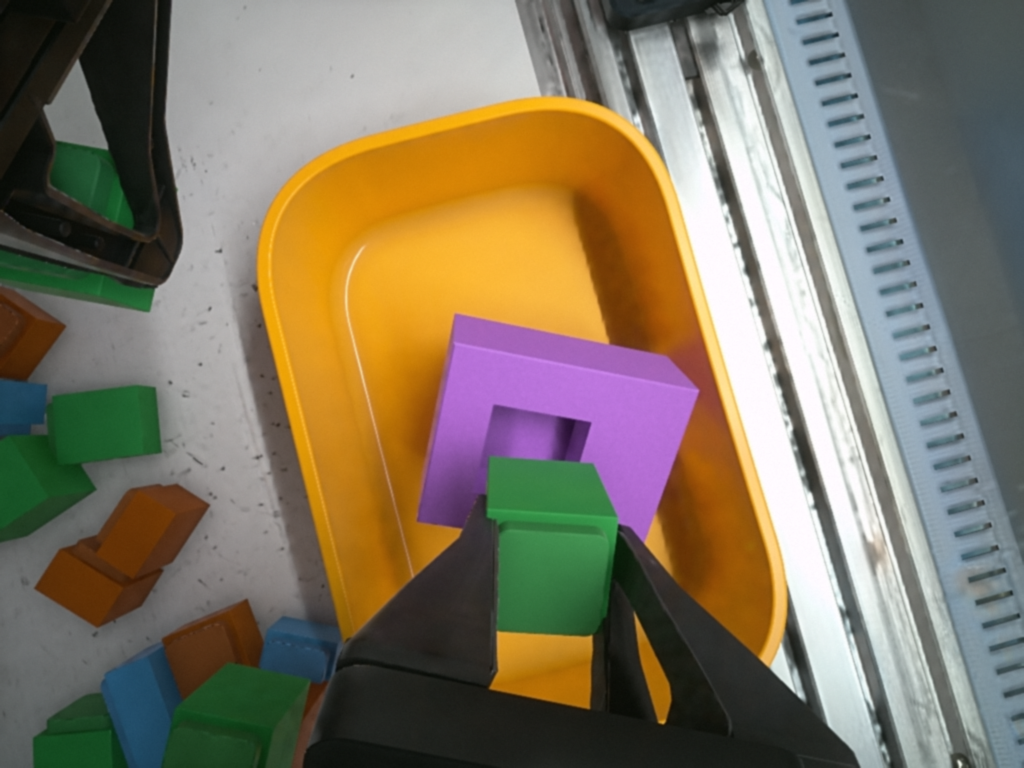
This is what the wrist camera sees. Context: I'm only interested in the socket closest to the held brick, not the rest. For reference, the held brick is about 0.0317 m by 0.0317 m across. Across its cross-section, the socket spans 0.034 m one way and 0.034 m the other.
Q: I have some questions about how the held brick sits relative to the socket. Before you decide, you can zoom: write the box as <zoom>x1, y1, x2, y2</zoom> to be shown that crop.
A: <zoom>380, 270, 720, 610</zoom>
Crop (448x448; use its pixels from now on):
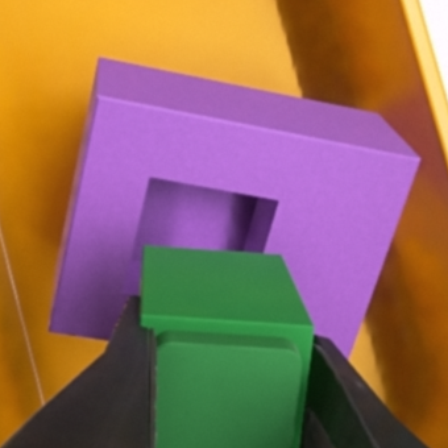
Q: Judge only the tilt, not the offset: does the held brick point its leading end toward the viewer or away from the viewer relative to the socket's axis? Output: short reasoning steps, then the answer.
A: If it were straight, the held brick would be seen about 33° from end-on
It's seen about 24° from end-on
Its back end leans 33 - 24 = 9° toward the viewer, so its leading end points away from the viewer
Answer: away
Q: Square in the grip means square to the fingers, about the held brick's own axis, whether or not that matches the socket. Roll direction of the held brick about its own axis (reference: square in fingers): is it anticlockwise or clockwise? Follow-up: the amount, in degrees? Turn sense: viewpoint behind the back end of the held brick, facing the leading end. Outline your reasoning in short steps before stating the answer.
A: Across its leading end, its midline runs from (137, 310) to (274, 319)
Square in the fingers, that would run from (139, 299) to (272, 329)
So it's rolled about 9° anticlockwise
Answer: anticlockwise, 9 degrees
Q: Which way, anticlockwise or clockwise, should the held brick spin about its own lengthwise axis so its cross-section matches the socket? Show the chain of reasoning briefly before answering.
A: Across its leading end, its midline runs from (137, 310) to (274, 319)
Matched to the socket, that would run from (139, 301) to (273, 327)
So it's rolled about 8° anticlockwise
Answer: clockwise
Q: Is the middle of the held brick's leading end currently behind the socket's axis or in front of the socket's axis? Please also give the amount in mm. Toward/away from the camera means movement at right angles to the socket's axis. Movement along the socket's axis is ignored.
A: behind, 2.8 mm
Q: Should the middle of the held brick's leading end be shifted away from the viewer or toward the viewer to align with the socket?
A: toward
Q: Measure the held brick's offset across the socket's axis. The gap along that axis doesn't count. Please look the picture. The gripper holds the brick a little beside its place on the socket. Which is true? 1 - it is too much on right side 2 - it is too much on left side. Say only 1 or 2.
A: 2
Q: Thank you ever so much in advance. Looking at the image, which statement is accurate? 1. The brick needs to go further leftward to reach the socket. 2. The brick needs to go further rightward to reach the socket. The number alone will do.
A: 2
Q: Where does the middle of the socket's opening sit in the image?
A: (199, 247)
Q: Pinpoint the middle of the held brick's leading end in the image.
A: (206, 314)
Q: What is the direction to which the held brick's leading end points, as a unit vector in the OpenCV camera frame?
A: [-0.03, -0.22, 0.98]
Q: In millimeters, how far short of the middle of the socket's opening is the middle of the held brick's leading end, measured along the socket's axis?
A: 26.8 mm
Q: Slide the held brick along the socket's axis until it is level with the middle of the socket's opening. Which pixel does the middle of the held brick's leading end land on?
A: (195, 258)
